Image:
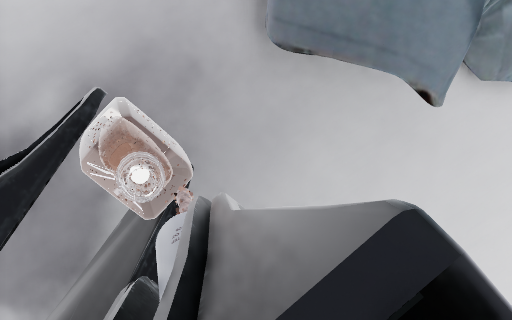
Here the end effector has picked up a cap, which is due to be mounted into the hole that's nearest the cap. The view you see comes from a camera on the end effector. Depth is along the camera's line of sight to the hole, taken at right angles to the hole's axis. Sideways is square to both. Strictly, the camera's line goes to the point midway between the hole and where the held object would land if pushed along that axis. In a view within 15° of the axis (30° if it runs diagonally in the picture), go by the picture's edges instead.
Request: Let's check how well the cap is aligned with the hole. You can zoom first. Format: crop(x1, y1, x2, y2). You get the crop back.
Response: crop(110, 120, 270, 280)
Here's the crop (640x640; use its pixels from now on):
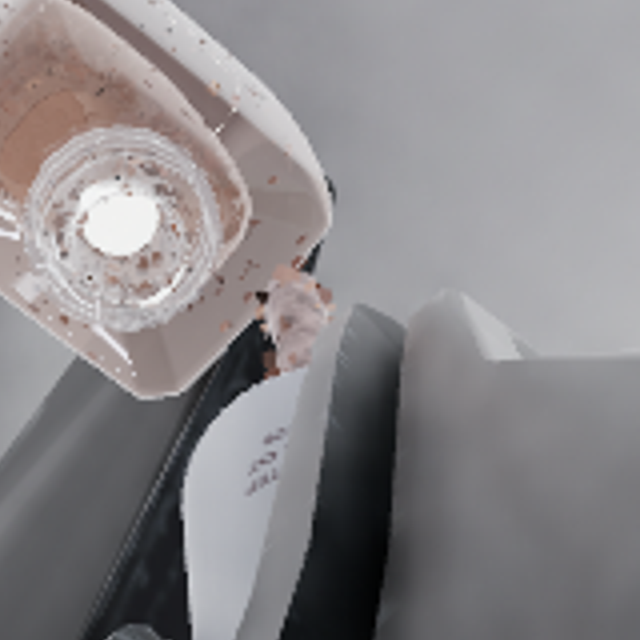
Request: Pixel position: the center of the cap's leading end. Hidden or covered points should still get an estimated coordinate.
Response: (289, 286)
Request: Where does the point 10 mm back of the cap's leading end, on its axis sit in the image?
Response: (302, 359)
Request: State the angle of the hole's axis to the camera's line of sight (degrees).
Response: 17
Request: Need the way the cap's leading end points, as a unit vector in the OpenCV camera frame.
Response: [-0.19, -0.36, 0.92]
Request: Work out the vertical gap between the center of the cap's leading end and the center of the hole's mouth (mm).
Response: 7.2
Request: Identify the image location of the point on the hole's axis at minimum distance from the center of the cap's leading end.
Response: (141, 280)
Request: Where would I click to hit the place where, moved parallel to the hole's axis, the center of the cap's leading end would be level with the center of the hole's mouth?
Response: (269, 252)
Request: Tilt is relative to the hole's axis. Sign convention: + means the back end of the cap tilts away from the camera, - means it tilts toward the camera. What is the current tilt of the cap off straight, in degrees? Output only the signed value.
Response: +4
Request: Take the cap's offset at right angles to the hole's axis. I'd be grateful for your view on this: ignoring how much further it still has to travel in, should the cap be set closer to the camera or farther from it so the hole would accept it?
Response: closer
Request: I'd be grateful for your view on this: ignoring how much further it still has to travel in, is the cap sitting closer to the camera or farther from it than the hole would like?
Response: farther
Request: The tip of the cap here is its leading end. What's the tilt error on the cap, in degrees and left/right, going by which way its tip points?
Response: 7° right
